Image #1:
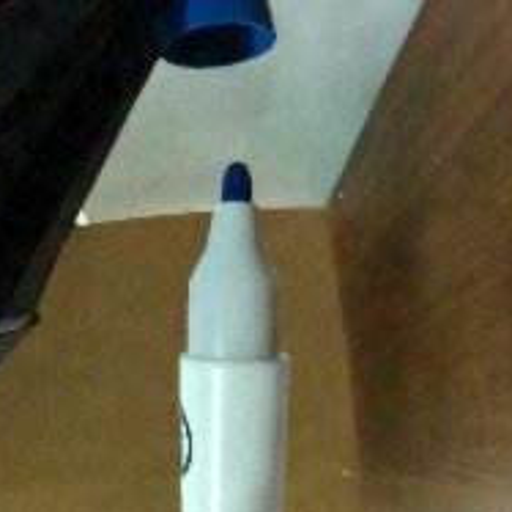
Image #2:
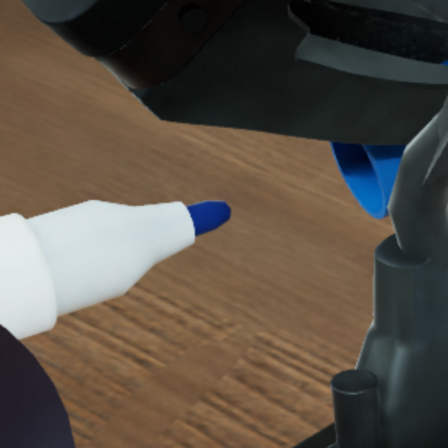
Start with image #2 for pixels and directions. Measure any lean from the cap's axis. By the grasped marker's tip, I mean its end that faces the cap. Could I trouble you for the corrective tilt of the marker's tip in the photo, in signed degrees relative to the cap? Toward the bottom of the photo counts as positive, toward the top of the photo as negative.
-7.5°

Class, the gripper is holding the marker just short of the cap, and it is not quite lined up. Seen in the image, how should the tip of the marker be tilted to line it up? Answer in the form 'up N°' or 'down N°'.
up 7.5°

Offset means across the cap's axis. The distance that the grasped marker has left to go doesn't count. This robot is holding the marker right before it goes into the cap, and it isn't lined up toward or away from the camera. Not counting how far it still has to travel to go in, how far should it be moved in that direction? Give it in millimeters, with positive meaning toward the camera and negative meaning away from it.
+3.0 mm

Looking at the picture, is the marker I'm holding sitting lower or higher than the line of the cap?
higher

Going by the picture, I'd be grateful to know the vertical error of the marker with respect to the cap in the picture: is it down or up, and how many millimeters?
Up, 2.0 mm

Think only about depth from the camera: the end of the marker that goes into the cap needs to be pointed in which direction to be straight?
Toward the camera

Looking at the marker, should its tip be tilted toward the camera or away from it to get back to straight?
toward
